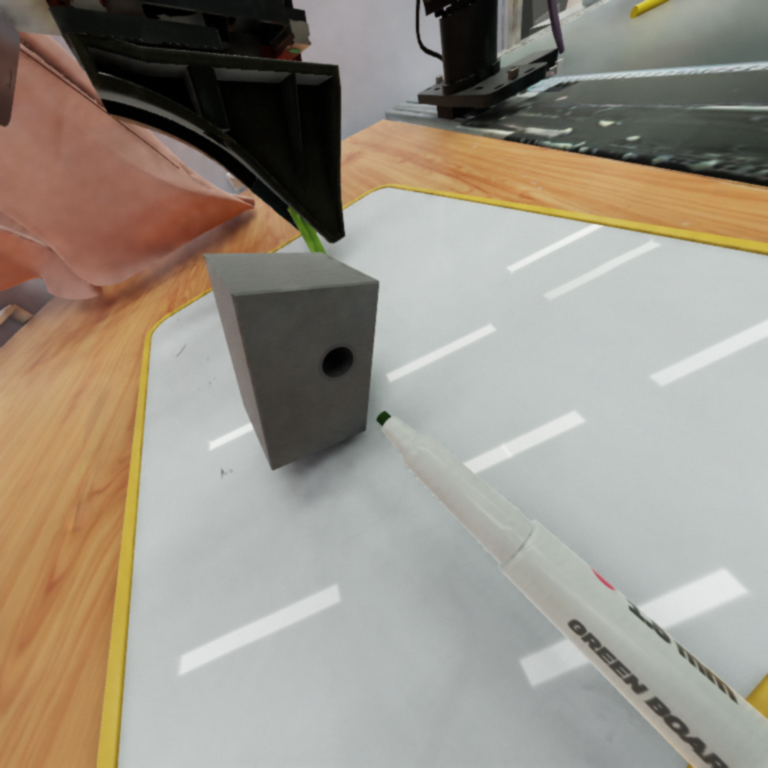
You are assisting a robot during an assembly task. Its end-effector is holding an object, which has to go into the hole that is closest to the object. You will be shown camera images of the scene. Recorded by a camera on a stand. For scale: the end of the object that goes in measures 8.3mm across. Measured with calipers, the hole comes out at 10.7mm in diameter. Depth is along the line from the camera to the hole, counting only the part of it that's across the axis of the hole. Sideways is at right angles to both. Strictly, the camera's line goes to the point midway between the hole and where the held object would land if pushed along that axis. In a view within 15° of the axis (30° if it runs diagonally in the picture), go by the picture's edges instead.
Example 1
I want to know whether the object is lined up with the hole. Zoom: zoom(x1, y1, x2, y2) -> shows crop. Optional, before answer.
zoom(180, 200, 500, 520)
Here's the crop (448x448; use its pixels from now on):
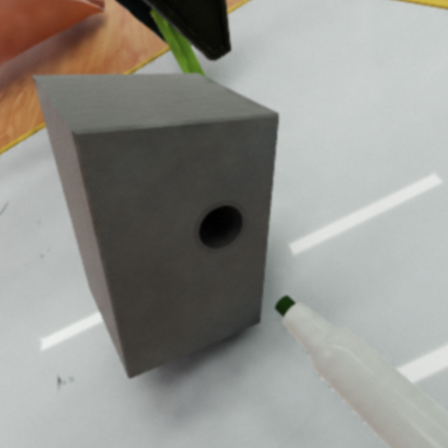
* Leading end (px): (281, 302)
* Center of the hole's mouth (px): (221, 227)
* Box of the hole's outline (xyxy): [199, 205, 242, 248]
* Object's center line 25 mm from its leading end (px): (415, 428)
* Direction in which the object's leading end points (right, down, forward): [-0.68, -0.57, 0.46]
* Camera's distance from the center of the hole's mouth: 8.4 cm
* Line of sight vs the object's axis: 67°
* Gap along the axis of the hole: 30.2 mm
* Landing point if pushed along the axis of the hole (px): (198, 215)
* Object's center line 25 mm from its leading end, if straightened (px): (407, 433)
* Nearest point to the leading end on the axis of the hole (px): (305, 311)

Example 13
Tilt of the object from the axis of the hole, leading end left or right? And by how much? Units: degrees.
Left, 3°

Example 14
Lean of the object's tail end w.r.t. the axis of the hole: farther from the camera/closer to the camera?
Farther

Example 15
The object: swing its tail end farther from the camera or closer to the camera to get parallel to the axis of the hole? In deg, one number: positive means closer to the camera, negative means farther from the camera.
+11

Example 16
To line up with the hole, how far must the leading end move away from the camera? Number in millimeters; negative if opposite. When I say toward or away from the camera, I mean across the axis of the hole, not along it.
+6.8
